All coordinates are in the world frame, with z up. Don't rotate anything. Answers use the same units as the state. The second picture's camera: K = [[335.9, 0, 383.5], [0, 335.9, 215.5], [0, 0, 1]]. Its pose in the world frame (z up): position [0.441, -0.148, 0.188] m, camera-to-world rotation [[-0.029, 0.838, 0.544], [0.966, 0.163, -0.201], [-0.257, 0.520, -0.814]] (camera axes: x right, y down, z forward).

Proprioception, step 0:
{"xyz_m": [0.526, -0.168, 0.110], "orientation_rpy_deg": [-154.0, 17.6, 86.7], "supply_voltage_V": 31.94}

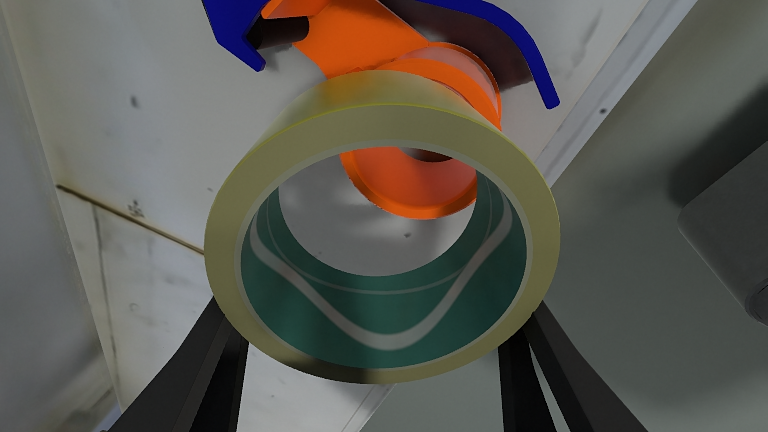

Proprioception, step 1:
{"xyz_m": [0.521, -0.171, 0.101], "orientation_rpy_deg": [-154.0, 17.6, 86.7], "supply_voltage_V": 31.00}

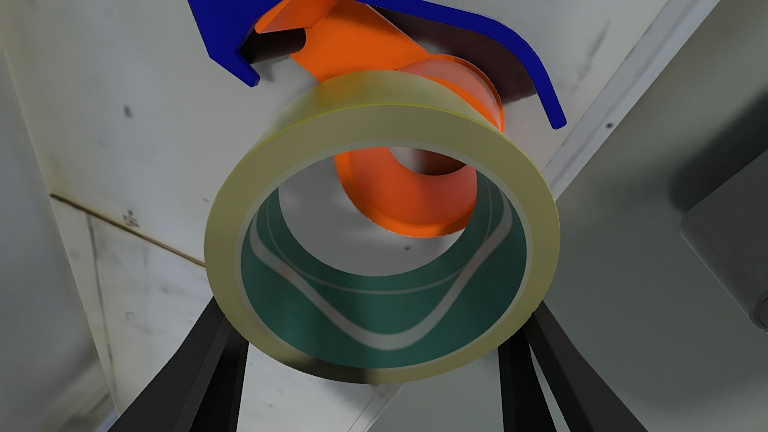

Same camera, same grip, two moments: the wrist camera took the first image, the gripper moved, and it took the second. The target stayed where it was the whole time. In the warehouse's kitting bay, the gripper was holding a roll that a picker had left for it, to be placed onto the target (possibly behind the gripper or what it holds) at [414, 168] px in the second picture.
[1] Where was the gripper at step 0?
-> [0.526, -0.168, 0.110]
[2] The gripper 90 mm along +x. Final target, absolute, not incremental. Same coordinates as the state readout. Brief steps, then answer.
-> Now at [0.521, -0.171, 0.101]
Move by [0.090, 0.000, 0.000]
x: 0.521 + 0.090 = 0.611
y: -0.171 + 0.000 = -0.171
z: 0.101 + 0.000 = 0.101
Answer: [0.611, -0.171, 0.101]
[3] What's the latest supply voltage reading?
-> 31.00 V
